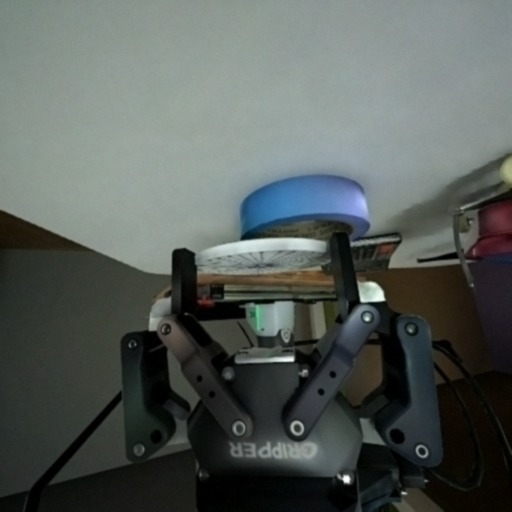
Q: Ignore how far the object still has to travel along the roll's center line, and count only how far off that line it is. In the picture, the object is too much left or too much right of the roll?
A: Too much left
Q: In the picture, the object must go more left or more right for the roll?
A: More right
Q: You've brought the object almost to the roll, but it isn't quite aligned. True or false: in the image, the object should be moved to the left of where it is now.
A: False
